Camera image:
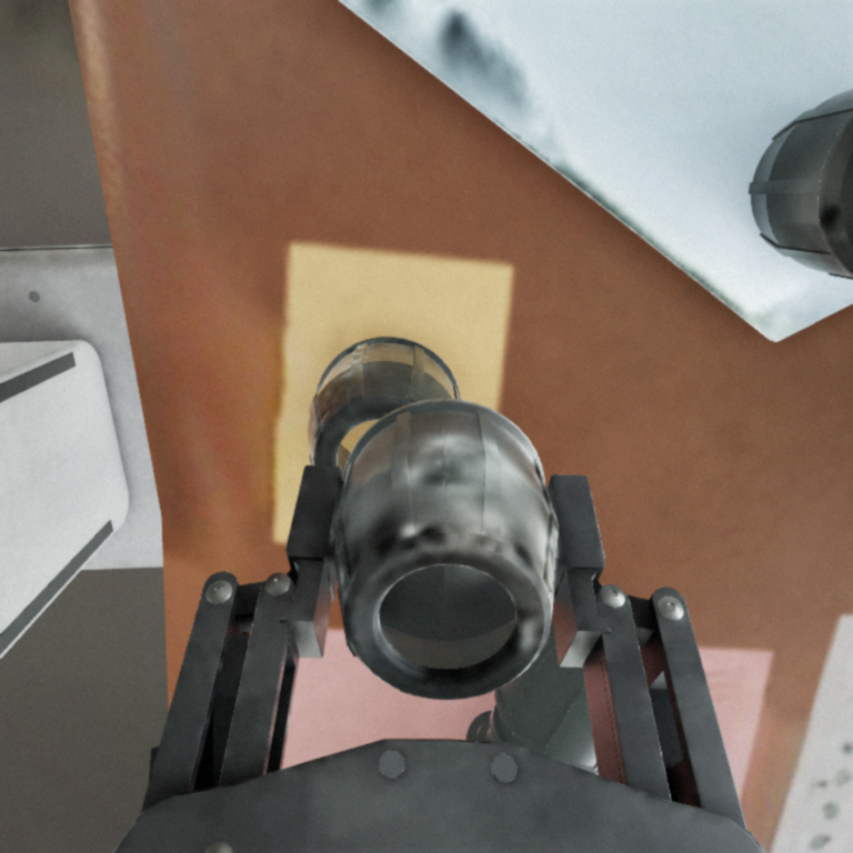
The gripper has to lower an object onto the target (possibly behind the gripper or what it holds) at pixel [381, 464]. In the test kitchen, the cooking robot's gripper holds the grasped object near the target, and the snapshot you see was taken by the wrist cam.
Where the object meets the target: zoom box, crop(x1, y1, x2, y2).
crop(160, 240, 620, 700)
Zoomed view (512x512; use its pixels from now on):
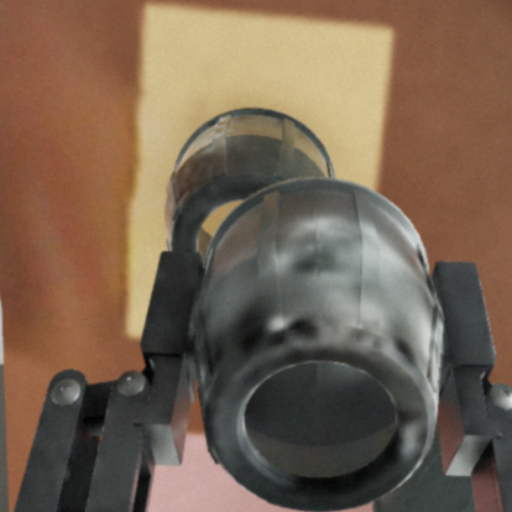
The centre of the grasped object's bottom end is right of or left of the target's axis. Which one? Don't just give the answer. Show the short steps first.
Leading end at [315, 280], target at [247, 249]
Gap along the axis ≈ 13.3 mm
Pushed straight on, it lands at [312, 255]
Its miss has a component of 65.9 px right
Scale that way ≈ 4.41 px/mm
Offset = 65.9 / 4.41 = 14.9 mm
Final answer: Right
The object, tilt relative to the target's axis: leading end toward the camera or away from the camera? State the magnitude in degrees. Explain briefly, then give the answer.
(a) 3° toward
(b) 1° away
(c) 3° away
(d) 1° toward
Leading end at [315, 280]
30 mm back along its center line: [318, 366]
If it were straight, that would be at [323, 358]
The difference has a component of 8.1 px away from the camera
At about 5.14 px/mm, that's 8.1 / 5.14 = 1.6 mm
Its back end leans asin(1.6 / 30) = 3° that way, so its leading end points toward the camera
Final answer: a
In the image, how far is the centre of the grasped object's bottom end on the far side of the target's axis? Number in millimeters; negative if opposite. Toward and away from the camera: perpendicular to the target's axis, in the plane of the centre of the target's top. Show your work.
Leading end at [315, 280], target at [247, 249]
Gap along the axis ≈ 13.3 mm
Pushed straight on, it lands at [312, 255]
Its miss has a component of 5.3 px away from the camera
Scale that way ≈ 4.06 px/mm
Offset = 5.3 / 4.06 = 1.3 mm
Final answer: 1.3
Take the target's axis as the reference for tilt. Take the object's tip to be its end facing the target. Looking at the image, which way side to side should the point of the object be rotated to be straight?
Left
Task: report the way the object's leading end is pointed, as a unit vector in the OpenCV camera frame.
[0.01, -0.38, 0.92]
